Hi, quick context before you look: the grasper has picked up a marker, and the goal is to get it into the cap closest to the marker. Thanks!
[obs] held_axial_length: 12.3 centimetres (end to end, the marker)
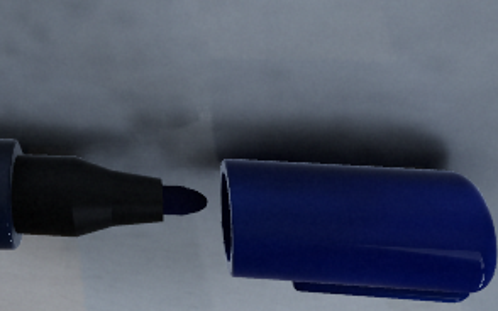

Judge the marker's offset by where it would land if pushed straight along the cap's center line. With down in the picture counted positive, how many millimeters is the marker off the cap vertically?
-2 mm
